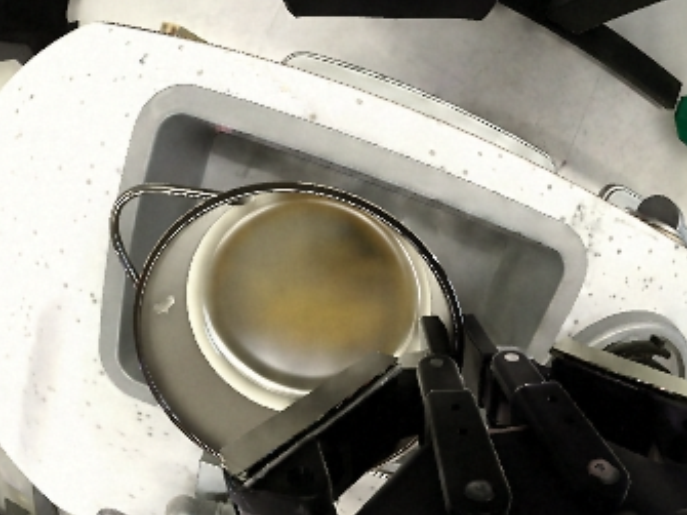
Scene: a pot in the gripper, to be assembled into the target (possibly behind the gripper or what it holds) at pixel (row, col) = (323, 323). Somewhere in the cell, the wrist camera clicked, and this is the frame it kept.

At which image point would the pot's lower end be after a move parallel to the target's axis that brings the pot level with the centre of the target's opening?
(310, 298)
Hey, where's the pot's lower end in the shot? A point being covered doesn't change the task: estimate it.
(309, 300)
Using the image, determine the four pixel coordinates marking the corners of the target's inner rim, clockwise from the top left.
(162, 106), (573, 257), (454, 475), (115, 372)
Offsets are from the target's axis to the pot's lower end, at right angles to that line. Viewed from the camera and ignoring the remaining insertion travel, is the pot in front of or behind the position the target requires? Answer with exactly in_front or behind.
in_front
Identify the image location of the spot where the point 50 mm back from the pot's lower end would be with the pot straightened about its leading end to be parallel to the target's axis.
(296, 347)
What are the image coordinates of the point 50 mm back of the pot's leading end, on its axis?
(295, 347)
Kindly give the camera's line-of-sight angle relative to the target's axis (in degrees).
25 degrees
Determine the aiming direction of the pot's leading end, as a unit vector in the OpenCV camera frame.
[-0.06, -0.31, 0.95]
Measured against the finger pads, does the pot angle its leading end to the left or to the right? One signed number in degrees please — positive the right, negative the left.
0
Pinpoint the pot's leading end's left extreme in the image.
(211, 276)
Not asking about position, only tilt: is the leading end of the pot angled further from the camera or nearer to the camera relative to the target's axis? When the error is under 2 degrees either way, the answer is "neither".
neither
